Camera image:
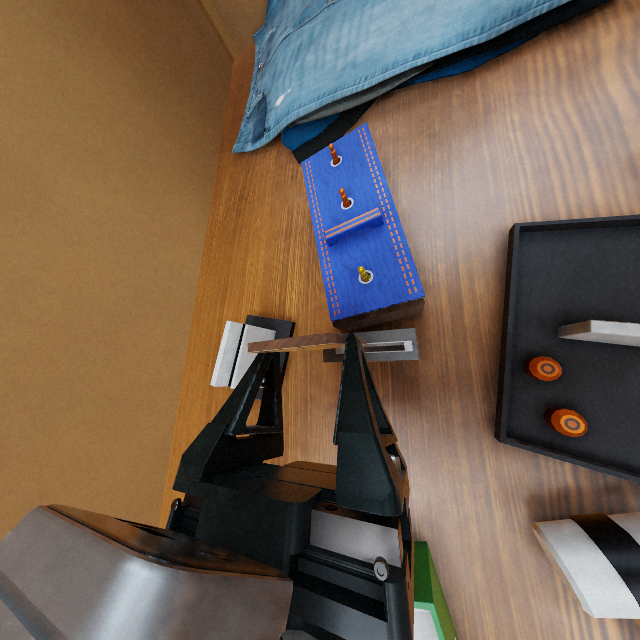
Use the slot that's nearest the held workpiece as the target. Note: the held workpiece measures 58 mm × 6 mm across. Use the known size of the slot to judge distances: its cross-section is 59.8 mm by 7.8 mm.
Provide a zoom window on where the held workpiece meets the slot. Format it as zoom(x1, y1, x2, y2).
zoom(250, 290, 450, 490)
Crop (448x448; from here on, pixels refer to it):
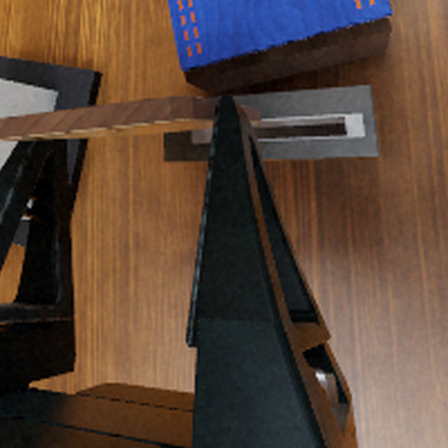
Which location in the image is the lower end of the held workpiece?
[198, 122]
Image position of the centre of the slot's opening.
[271, 129]
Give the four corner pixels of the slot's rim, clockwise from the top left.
[204, 124], [345, 116], [347, 135], [205, 141]
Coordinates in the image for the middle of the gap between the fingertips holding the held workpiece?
[130, 116]
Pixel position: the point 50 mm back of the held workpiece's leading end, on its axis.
[156, 122]
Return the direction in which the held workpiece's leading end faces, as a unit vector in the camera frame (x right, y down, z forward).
[0.38, 0.12, 0.92]
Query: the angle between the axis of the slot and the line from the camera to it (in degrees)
10°
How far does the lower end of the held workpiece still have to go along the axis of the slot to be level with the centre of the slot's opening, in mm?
Unclear when looking along the axis: probably 0 to 5 mm. A look from the side would help.
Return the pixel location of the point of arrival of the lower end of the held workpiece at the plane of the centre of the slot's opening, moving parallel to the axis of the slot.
[199, 123]
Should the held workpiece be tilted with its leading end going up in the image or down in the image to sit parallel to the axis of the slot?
down
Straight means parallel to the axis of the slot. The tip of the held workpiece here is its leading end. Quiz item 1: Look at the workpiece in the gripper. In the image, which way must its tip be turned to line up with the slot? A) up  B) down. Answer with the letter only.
B
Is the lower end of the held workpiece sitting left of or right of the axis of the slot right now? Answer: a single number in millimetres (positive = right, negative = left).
-32.2
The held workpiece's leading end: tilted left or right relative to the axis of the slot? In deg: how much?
left, 1°
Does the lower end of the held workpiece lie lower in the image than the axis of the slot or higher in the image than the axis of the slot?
higher
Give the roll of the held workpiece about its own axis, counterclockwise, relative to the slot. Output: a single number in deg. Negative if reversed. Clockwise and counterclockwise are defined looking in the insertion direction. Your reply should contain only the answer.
2
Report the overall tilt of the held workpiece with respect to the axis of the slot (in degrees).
4°
